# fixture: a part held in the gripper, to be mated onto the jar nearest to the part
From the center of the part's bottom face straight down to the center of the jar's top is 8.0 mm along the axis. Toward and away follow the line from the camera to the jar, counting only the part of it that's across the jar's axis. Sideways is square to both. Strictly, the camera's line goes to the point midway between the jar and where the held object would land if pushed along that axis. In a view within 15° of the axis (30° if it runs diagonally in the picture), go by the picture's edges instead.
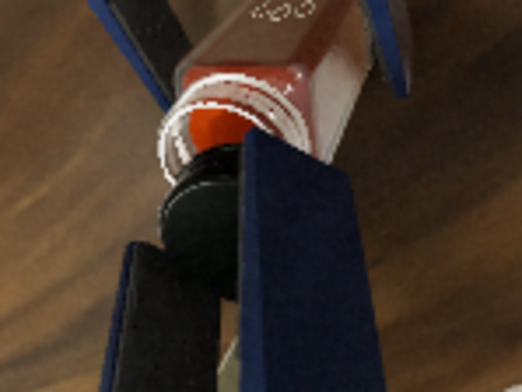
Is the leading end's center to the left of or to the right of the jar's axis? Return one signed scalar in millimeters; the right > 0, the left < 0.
13.0
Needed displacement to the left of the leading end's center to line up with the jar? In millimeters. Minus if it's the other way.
13.0
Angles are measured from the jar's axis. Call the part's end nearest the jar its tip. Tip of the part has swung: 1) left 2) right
1
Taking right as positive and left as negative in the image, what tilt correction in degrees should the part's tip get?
3°
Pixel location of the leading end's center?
[253, 213]
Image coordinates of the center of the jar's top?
[222, 164]
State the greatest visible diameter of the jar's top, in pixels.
143 px
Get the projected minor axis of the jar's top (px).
111 px
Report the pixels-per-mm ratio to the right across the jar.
4.0
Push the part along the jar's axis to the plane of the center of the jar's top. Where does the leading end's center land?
[263, 195]
